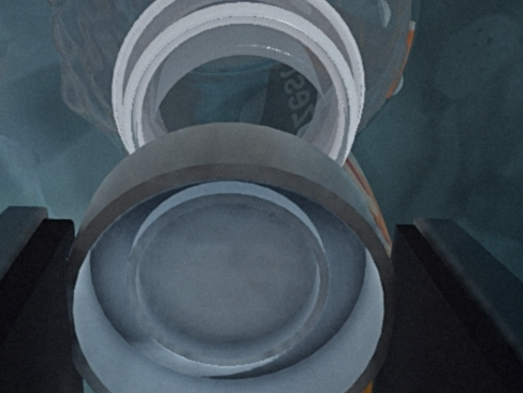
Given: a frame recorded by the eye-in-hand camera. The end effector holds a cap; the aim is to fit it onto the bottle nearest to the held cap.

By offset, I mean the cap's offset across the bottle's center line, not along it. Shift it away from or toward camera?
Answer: Toward

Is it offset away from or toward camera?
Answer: Away

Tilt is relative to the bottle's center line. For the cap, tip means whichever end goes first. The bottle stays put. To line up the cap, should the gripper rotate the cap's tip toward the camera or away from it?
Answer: Rotate the tip 5.8° toward the camera.

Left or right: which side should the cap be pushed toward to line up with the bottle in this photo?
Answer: right

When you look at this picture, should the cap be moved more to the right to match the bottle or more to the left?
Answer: right

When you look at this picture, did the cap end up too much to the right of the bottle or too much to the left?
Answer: left
